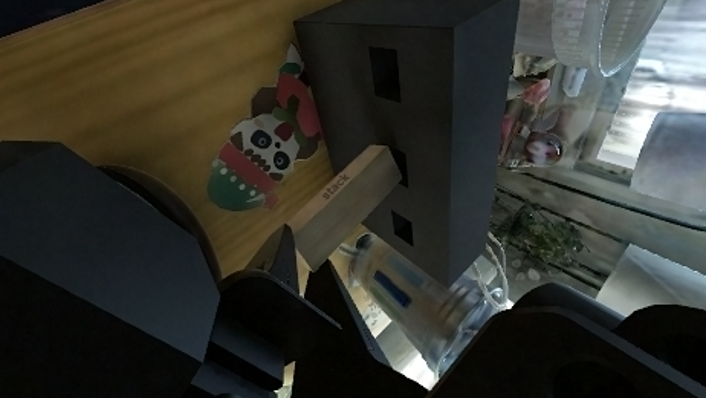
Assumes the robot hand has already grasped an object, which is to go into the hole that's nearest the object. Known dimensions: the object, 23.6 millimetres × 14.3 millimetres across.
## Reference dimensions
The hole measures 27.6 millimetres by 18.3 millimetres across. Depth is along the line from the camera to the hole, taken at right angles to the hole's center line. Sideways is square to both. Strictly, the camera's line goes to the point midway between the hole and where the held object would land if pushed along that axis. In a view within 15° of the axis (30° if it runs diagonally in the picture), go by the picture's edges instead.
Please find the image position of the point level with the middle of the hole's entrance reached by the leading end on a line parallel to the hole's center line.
(394,155)

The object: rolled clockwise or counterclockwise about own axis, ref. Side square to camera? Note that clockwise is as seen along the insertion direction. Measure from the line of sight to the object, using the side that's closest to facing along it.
clockwise

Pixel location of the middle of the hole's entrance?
(395,165)

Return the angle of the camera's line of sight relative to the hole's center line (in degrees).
57°

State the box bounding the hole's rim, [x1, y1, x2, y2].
[381, 142, 408, 188]

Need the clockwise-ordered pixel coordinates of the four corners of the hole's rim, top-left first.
(381,142), (405,153), (408,188), (386,176)

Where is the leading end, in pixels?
(386,161)

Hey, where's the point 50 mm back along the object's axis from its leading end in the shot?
(329,218)

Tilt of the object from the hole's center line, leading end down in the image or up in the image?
up

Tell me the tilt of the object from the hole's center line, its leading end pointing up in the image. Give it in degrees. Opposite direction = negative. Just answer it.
7

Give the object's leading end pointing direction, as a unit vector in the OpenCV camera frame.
[0.70, -0.59, 0.40]

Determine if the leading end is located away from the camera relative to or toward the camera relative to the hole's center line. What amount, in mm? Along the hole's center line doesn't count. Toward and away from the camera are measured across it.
toward, 6.4 mm

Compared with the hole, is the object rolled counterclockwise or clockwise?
counterclockwise

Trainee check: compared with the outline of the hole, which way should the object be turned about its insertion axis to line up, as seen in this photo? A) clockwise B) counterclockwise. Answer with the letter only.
A
